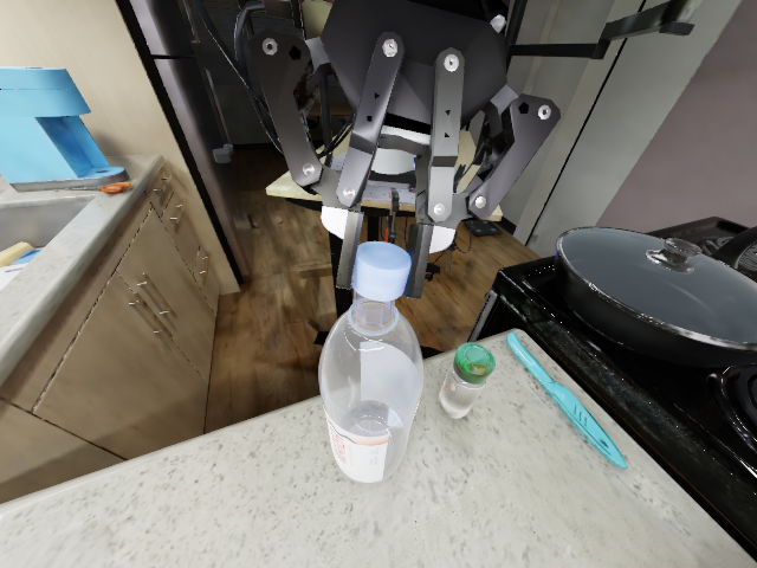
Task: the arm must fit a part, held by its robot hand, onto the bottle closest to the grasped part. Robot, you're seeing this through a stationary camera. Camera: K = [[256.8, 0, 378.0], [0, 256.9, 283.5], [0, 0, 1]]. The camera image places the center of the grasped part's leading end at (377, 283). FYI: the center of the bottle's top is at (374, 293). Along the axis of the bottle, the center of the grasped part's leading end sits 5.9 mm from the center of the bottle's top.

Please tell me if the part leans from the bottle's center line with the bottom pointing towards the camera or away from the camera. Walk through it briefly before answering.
If it were straight, the part would be seen about 49° from end-on
It's seen about 54° from end-on
Its back end leans 54 - 49 = 5° away from the camera, so its bottom points towards the camera
=> Towards
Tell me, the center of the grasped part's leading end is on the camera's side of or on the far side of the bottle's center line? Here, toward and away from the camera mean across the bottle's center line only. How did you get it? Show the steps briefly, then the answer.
Bottom at (377, 283), bottle at (374, 293)
Gap along the axis ≈ 5.9 mm
Pushed straight on, it lands at (377, 291)
Its miss has a component of 2.4 px away from the camera
Scale that way ≈ 1.22 px/mm
Offset = 2.4 / 1.22 = 2.0 mm
=> Far side
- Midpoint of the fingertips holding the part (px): (376, 290)
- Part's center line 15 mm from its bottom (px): (382, 260)
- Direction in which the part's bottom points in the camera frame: [-0.17, 0.79, 0.58]
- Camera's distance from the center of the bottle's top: 14.3 cm
